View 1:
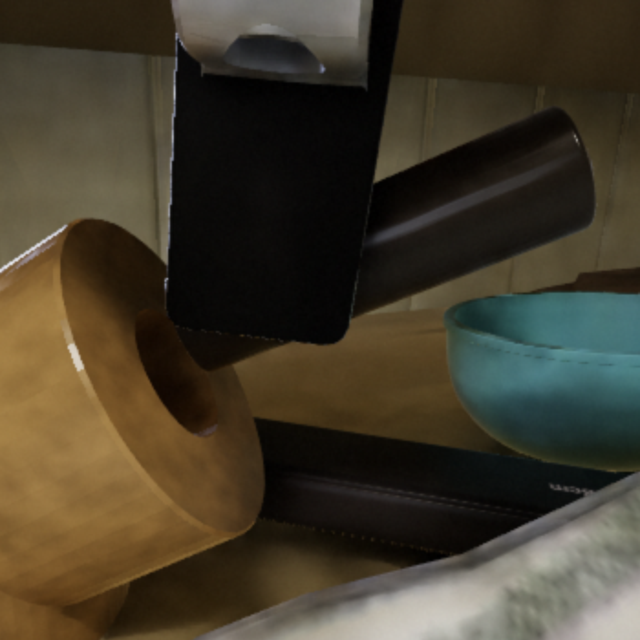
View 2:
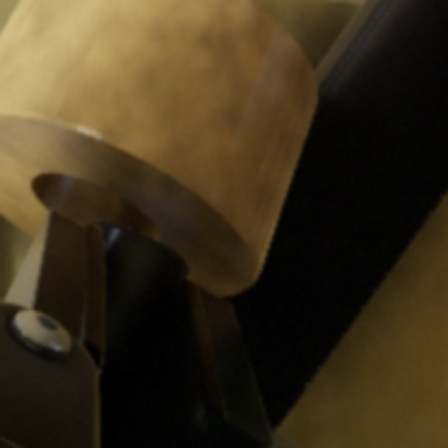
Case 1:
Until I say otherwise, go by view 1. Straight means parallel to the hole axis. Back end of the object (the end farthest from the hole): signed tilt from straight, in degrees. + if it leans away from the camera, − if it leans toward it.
2°
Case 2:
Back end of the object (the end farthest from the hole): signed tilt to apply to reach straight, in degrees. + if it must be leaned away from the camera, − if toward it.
-2°
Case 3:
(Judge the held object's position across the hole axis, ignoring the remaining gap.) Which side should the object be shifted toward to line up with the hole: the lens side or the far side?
the lens side
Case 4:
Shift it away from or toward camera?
Toward
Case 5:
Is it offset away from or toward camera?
Away
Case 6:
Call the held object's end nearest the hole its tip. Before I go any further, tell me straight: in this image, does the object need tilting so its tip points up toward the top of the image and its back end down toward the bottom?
No
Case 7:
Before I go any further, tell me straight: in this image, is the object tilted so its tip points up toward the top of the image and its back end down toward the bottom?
Yes
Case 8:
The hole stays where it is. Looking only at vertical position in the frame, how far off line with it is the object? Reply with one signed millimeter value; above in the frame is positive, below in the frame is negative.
+5 mm
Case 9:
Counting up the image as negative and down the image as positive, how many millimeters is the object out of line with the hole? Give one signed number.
-5 mm
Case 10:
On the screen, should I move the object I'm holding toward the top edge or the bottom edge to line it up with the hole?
bottom
